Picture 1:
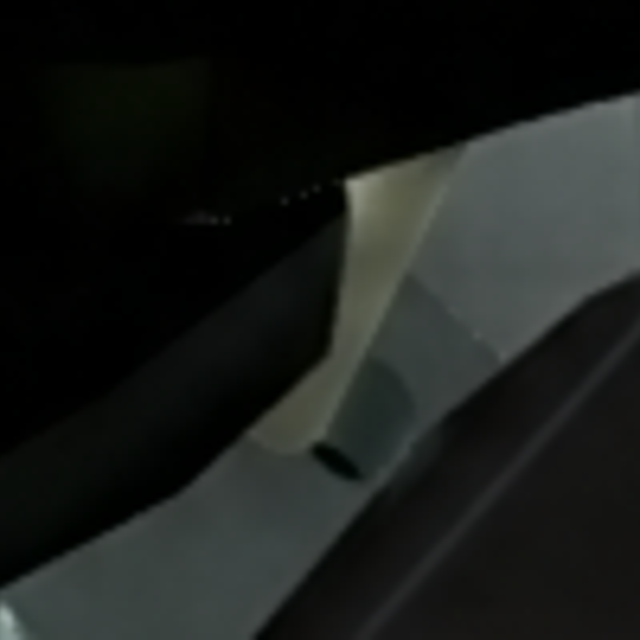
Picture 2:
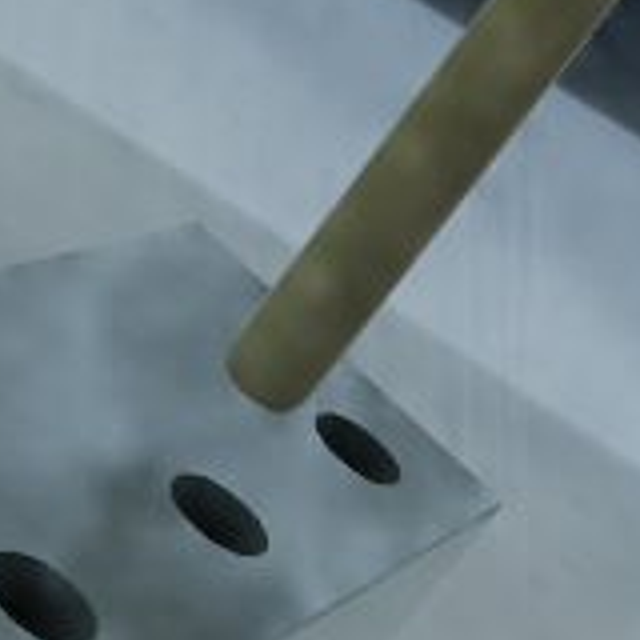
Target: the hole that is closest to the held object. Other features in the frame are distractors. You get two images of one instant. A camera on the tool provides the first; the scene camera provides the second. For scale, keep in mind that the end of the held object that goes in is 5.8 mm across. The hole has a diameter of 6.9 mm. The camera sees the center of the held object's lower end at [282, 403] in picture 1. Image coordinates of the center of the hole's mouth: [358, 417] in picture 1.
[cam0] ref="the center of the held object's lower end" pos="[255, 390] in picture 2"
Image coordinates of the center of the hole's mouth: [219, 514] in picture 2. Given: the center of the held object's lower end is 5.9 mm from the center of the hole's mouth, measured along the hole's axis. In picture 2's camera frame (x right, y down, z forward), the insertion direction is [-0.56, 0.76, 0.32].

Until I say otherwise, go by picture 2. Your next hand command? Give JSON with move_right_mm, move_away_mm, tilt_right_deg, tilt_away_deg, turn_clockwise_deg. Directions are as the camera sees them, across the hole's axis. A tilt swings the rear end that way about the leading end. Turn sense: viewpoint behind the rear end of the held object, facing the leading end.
{"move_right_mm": 2.8, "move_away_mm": -4.2, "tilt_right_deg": 0, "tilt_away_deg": 0, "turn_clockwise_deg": 0}

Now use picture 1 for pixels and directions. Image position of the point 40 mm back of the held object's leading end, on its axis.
[351, 247]

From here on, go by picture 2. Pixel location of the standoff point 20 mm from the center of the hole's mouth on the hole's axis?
[418, 260]

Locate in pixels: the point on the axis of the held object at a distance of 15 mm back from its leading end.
[401, 199]

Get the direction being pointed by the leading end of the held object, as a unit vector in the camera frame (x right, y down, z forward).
[-0.56, 0.77, 0.31]

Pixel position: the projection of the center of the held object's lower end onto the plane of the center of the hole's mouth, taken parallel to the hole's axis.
[201, 461]

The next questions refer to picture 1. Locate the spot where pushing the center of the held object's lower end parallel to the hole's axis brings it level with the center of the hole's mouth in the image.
[272, 424]

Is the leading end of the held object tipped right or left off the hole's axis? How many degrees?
0 degrees
